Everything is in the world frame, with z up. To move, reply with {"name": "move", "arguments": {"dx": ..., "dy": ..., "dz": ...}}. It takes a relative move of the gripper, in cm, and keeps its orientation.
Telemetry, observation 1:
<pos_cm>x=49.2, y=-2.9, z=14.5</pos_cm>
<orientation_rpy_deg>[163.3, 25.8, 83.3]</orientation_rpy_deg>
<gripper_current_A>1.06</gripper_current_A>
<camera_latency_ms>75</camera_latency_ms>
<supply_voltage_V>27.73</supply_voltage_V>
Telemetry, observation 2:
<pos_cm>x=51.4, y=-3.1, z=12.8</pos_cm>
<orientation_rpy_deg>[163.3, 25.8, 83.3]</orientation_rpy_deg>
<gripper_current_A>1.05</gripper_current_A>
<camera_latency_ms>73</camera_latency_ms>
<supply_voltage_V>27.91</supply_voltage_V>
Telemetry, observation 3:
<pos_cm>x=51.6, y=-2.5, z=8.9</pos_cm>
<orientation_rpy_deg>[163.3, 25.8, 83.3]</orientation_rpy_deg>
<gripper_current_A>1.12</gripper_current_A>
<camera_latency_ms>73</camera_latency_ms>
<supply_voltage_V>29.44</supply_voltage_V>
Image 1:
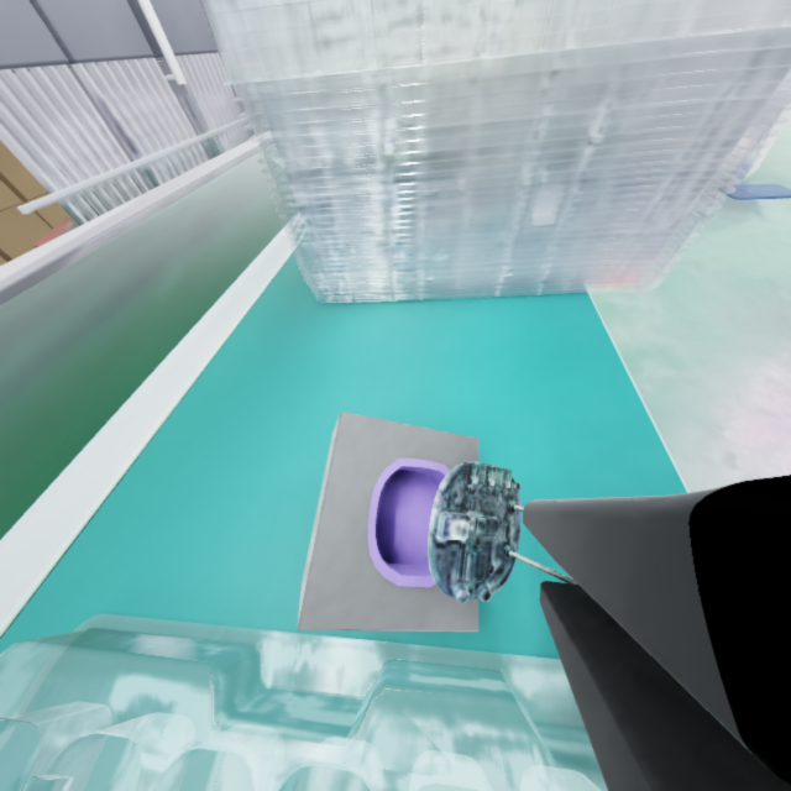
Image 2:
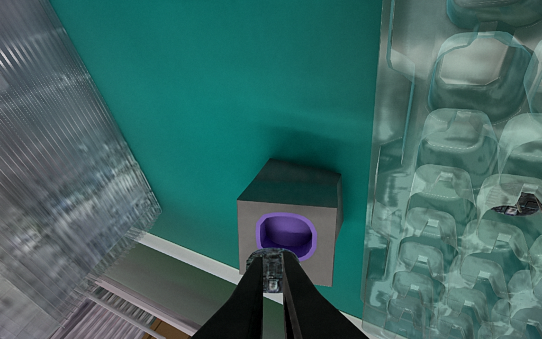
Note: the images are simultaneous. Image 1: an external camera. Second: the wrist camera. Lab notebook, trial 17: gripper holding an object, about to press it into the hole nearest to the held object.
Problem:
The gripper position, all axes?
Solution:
x=51.6, y=-2.5, z=8.9
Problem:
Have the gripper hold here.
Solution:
{"name": "move", "arguments": {"dx": 0.0, "dy": 0.0, "dz": 0.0}}
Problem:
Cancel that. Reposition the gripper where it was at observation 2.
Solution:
{"name": "move", "arguments": {"dx": -0.2, "dy": -0.6, "dz": 3.9}}
